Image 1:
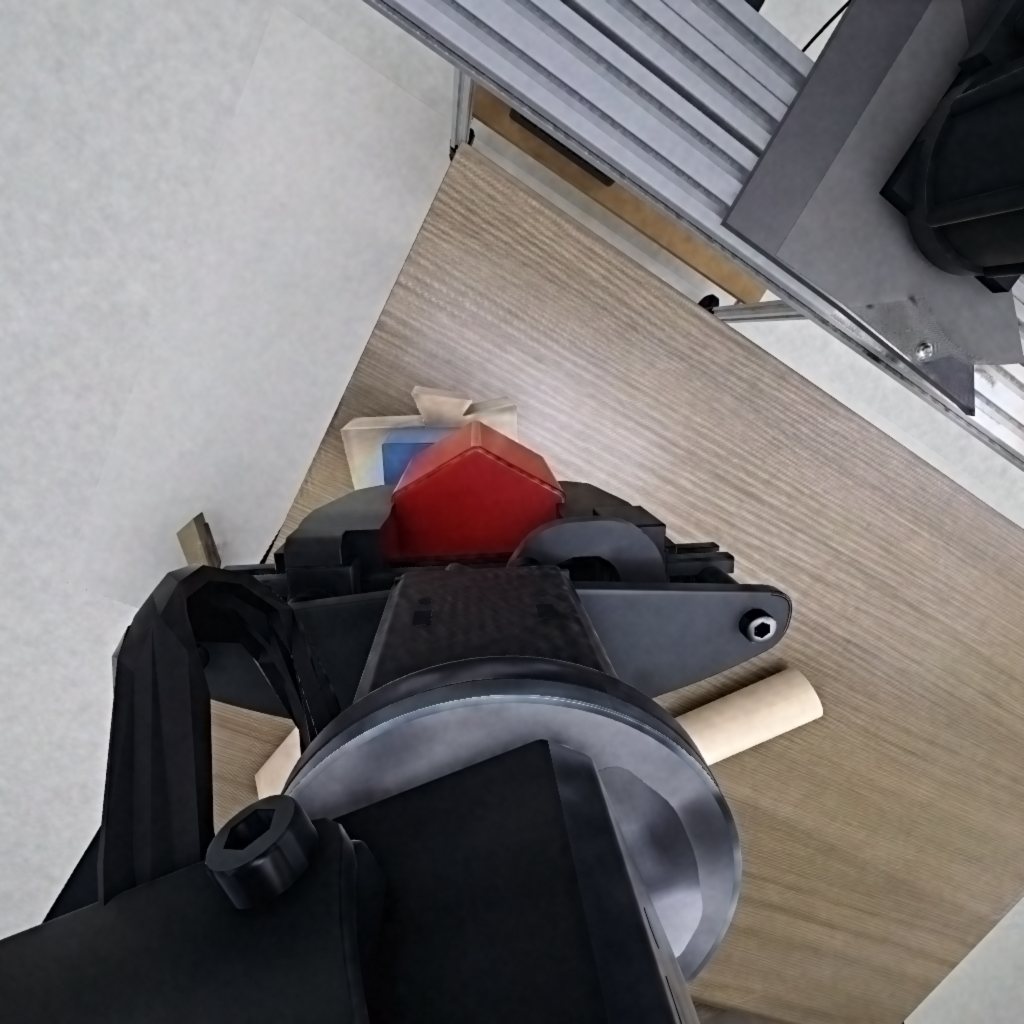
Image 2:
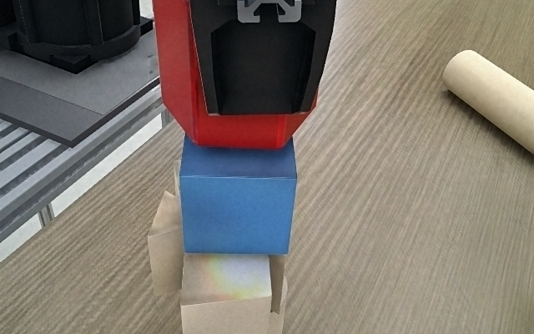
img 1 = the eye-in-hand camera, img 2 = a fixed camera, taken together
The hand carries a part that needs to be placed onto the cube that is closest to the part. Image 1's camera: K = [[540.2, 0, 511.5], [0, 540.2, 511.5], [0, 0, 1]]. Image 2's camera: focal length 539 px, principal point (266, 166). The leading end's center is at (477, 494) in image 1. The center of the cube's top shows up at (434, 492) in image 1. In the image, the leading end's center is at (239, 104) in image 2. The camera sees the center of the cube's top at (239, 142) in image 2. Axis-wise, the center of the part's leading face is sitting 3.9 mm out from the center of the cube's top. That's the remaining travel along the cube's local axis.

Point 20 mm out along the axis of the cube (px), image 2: (241, 79)
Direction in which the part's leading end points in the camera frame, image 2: [-0.06, 0.73, 0.68]
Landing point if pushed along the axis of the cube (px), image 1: (476, 490)
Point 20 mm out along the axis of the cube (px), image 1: (433, 512)
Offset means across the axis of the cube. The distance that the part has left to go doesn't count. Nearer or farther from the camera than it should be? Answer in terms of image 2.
farther
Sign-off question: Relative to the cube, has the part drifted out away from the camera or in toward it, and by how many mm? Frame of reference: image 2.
Out away from the camera, 12.8 mm
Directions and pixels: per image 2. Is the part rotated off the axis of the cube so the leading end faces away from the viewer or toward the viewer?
Away
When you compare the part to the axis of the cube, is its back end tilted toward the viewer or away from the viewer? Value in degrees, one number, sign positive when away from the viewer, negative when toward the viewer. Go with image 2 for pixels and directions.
-3
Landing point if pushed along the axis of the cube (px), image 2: (239, 115)
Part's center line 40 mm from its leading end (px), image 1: (478, 541)
